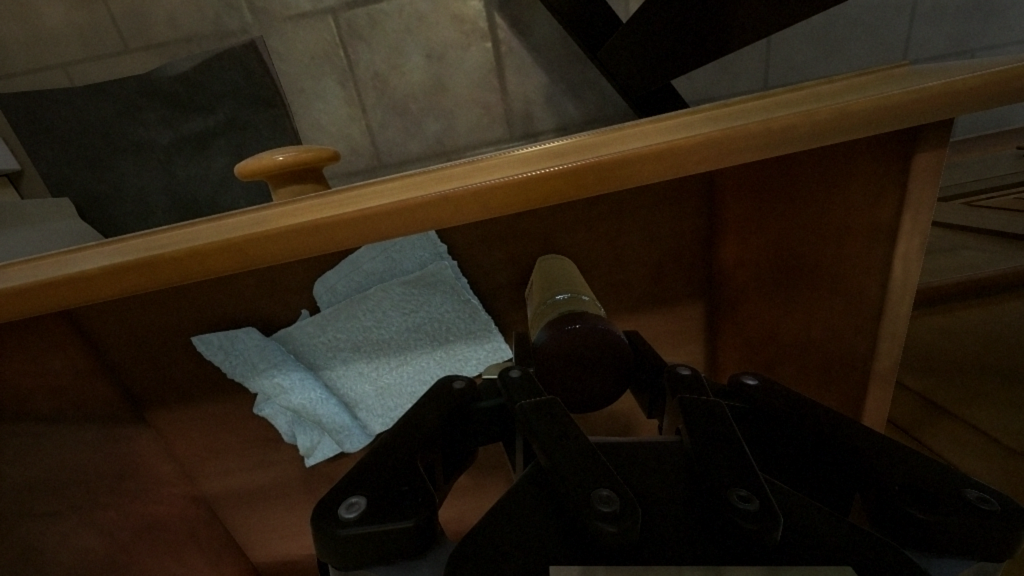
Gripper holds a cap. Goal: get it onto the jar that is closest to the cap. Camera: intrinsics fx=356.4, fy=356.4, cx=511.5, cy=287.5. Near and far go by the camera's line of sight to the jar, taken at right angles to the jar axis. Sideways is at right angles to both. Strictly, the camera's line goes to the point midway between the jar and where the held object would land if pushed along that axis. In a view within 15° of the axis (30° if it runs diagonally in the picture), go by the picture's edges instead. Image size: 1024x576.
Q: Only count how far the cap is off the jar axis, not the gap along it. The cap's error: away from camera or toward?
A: Toward the camera.

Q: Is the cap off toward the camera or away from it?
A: toward
